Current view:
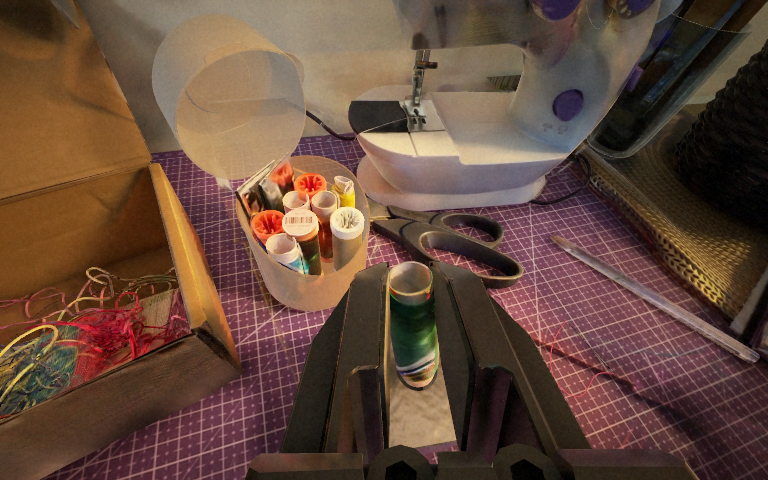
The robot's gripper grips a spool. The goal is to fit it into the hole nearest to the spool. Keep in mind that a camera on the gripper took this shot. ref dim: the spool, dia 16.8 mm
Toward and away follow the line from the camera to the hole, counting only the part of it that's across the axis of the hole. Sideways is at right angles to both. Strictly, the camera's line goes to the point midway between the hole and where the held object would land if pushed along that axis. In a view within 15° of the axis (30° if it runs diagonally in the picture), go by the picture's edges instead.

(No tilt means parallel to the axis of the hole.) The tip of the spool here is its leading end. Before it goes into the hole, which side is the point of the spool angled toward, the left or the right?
It's angled toward the right.
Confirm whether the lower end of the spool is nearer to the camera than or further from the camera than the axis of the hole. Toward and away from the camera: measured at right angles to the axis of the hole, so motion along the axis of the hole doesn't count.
nearer
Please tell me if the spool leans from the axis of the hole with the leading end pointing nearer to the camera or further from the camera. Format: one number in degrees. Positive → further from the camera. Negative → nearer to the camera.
-4
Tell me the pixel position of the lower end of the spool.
(417, 371)
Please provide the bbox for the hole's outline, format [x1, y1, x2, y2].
[396, 347, 437, 390]
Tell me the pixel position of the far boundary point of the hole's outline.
(427, 351)
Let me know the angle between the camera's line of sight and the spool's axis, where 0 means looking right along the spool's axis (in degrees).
27
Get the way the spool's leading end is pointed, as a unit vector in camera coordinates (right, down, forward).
[0.11, 0.75, 0.65]
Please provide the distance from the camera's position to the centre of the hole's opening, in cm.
15.4 cm
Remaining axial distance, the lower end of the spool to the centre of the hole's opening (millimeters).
10.4 mm
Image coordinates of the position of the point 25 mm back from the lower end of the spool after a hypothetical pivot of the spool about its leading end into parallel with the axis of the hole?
(430, 350)
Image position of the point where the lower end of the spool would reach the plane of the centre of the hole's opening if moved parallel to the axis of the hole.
(413, 378)
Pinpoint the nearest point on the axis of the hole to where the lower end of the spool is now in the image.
(421, 361)
